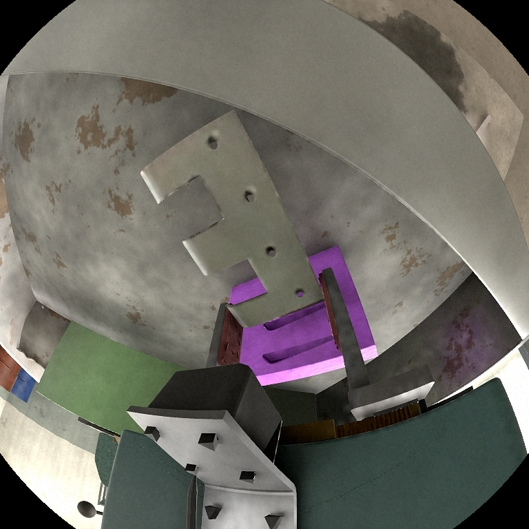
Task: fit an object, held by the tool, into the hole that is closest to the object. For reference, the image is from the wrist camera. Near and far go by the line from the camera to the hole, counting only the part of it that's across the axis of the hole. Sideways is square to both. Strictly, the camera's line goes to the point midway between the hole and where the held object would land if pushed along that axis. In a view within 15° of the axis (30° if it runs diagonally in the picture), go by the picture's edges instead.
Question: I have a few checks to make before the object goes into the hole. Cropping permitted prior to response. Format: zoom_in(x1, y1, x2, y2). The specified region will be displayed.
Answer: zoom_in(100, 90, 430, 420)
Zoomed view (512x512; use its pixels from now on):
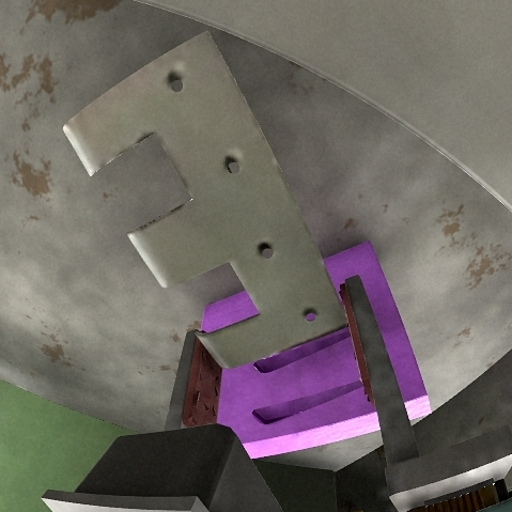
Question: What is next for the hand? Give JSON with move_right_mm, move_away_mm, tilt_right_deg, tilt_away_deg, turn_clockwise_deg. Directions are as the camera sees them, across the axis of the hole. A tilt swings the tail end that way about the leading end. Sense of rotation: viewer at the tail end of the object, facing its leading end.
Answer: {"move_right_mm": -3.7, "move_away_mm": -4.6, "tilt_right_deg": -6, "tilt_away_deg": -7, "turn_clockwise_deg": 0}
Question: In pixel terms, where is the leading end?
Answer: (280, 350)
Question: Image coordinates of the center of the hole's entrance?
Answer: (312, 404)
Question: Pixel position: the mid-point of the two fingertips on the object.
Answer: (276, 323)
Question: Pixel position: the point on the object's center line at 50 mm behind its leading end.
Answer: (209, 229)
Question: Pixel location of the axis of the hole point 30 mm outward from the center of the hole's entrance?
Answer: (280, 366)
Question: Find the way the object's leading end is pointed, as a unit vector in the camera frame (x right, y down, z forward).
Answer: [0.44, 0.80, 0.41]
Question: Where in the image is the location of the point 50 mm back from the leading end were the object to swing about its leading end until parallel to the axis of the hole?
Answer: (199, 245)
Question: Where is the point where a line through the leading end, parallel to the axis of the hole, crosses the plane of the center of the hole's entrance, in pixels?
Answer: (313, 391)
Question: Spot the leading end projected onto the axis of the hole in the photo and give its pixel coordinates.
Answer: (278, 364)
